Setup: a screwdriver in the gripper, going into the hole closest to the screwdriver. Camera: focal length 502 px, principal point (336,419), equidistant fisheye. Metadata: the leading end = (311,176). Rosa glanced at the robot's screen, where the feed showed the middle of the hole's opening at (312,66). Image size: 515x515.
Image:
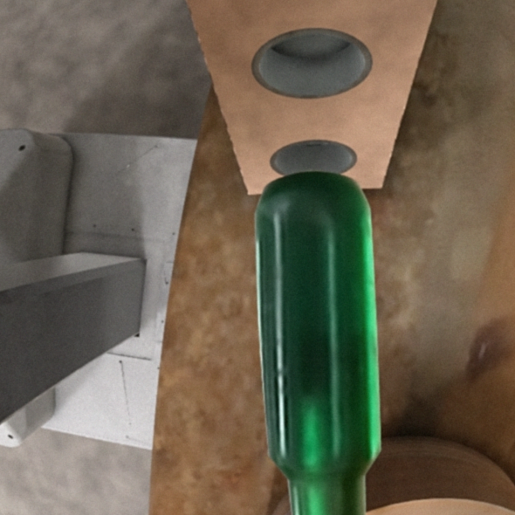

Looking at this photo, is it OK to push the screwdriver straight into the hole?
No. Swing the screwdriver's rear end 6 deg toward the camera, pivoting on its leading end. Shift the screwdriver 1.5 mm right and 2.6 mm away from the camera. Then push it straight in.
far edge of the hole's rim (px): (313,95)
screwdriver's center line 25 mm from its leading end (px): (315,292)
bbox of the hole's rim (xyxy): [259, 33, 365, 94]
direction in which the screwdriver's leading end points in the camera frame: [-0.05, -0.99, -0.12]
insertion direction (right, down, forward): [-0.06, -1.00, -0.02]
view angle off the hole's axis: 51 deg
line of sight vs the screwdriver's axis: 69 deg
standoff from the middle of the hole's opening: 32.3 mm
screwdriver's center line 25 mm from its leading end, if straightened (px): (317,290)
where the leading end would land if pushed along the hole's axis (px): (305,60)
